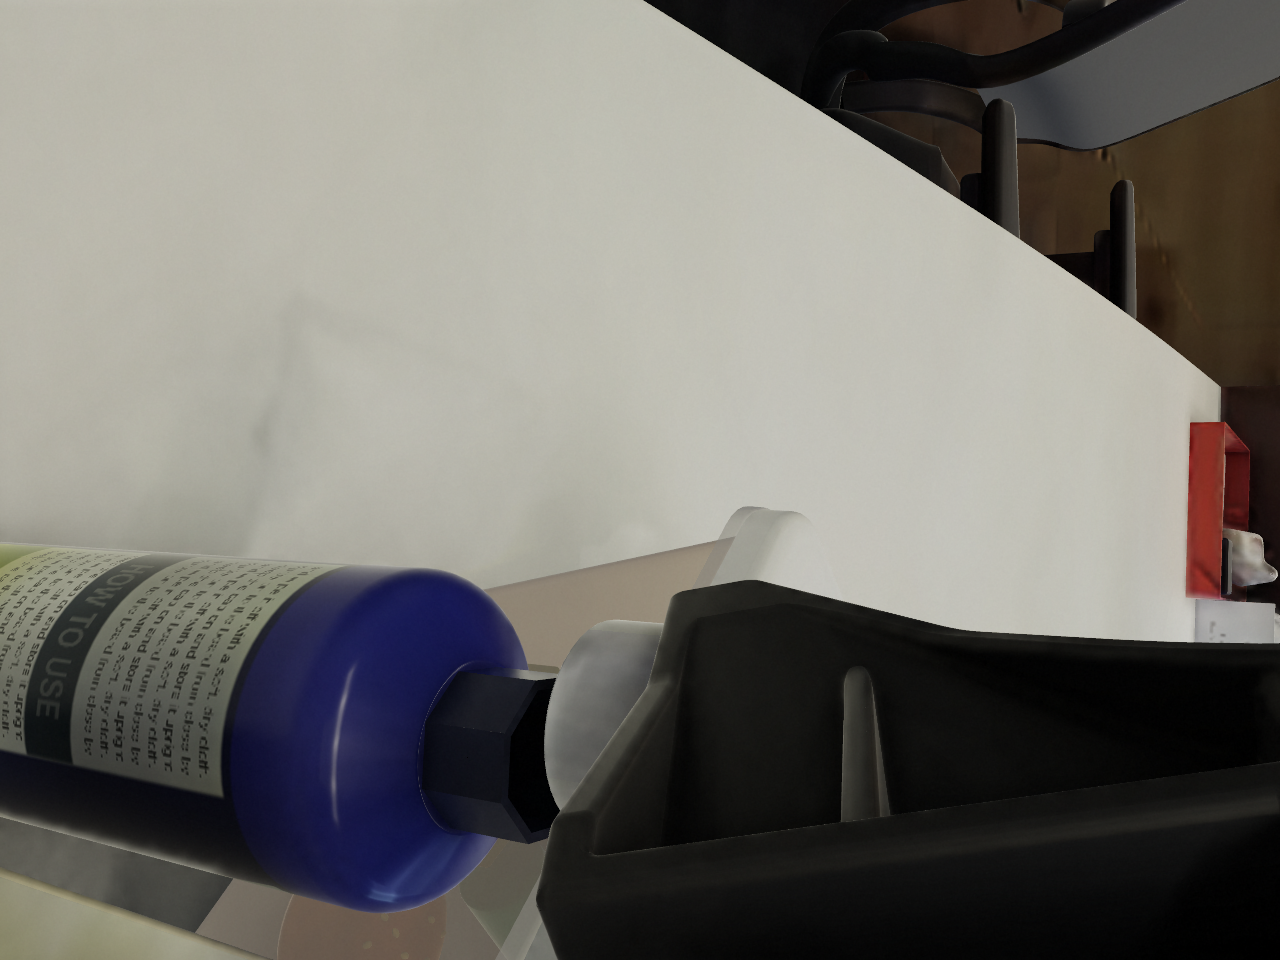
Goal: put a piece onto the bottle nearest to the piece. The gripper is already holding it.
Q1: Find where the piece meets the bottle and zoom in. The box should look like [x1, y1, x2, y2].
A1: [430, 480, 900, 950]
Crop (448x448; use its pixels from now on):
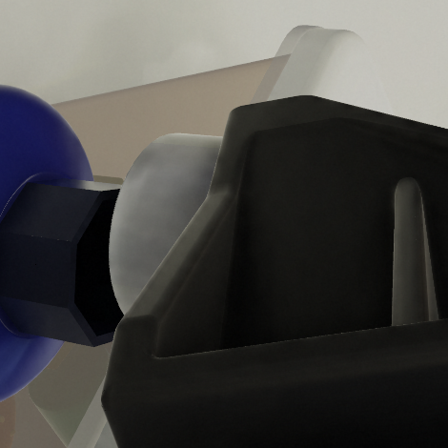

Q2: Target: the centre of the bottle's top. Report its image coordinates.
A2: (116, 265)

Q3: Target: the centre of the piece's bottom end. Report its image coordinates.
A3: (165, 231)

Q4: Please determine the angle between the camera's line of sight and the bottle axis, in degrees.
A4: 55

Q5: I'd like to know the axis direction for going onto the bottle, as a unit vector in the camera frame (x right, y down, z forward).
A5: [-0.85, -0.01, 0.53]

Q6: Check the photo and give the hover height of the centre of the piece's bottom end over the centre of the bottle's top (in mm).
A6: 5

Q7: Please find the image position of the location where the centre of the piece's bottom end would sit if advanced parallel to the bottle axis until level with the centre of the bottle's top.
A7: (134, 227)

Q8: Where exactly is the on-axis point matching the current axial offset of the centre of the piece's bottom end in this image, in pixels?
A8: (146, 270)

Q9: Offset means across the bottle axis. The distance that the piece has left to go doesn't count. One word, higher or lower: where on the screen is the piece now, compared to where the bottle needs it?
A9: higher

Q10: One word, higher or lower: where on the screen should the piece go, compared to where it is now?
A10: lower

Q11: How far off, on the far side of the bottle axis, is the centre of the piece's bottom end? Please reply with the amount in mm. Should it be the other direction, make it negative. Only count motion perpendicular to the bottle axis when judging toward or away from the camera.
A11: 3

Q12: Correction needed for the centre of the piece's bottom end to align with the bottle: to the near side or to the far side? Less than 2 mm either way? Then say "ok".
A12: Near side

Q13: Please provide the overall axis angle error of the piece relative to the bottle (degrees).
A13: 0
